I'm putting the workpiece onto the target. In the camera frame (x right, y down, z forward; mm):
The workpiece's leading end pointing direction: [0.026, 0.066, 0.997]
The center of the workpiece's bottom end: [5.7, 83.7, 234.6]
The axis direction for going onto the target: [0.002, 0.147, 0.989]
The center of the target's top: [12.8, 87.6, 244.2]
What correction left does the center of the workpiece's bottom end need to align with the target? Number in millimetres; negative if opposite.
-7.0

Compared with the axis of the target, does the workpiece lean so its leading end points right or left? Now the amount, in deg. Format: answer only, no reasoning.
1 degree right

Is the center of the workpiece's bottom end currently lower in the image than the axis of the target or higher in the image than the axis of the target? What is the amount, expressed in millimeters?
2.4 mm higher

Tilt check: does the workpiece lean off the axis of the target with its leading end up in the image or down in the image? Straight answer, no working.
up
